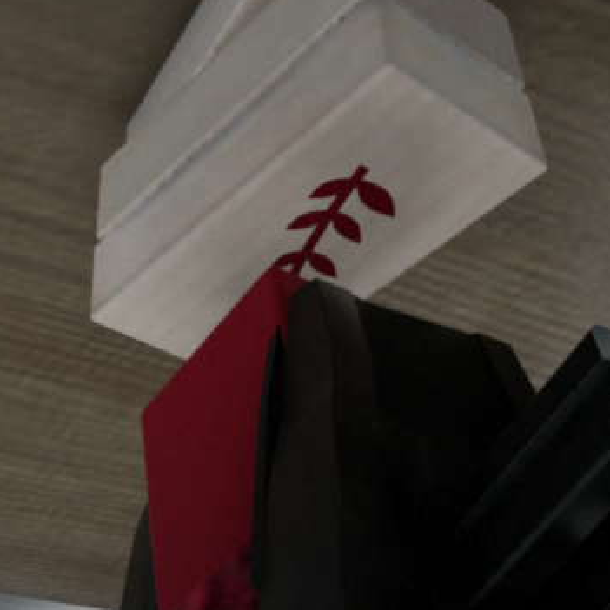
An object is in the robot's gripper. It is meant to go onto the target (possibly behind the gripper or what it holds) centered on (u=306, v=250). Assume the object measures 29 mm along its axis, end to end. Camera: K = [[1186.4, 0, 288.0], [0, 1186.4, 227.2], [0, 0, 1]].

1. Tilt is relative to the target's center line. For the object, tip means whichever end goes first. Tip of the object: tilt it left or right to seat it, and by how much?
Right by 6°
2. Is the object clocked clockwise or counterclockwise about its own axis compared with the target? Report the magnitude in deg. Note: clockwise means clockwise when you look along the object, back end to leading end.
Counterclockwise, 4°
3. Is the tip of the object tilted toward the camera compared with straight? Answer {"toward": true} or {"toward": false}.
{"toward": false}
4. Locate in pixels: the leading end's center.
(298, 382)
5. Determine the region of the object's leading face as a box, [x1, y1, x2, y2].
[136, 262, 458, 482]
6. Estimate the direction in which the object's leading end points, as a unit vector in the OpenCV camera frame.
[-0.15, -0.63, 0.76]
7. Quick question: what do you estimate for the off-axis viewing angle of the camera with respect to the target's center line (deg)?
51°
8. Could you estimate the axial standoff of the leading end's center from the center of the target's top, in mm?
20 mm
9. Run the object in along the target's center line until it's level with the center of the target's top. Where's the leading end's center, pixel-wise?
(287, 254)
